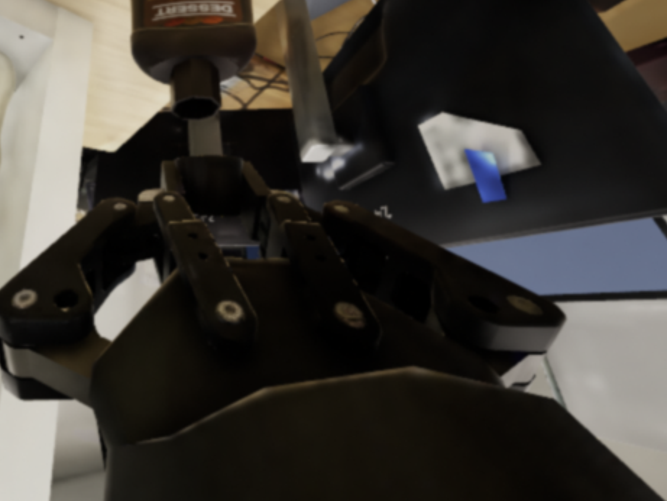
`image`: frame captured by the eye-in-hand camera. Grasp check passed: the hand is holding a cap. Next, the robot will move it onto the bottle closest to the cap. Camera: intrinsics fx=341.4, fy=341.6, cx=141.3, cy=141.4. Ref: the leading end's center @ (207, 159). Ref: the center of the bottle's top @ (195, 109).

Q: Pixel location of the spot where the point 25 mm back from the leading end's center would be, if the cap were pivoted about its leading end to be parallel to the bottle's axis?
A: (211, 211)
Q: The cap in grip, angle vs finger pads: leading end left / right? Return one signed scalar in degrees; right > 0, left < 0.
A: 0
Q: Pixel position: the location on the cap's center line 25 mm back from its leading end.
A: (209, 212)
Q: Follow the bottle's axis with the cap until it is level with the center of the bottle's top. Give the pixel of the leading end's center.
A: (204, 108)
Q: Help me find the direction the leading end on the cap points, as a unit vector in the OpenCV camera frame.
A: [0.01, -0.98, 0.18]
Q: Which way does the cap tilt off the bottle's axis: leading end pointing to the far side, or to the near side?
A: Near side
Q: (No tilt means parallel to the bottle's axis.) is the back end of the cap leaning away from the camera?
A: yes
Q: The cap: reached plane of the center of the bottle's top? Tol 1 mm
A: No
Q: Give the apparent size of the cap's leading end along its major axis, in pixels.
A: 68 px
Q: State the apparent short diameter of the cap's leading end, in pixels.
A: 8 px
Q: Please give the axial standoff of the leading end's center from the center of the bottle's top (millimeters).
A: 28.1 mm
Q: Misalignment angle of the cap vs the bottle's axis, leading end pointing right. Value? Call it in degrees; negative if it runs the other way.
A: 2
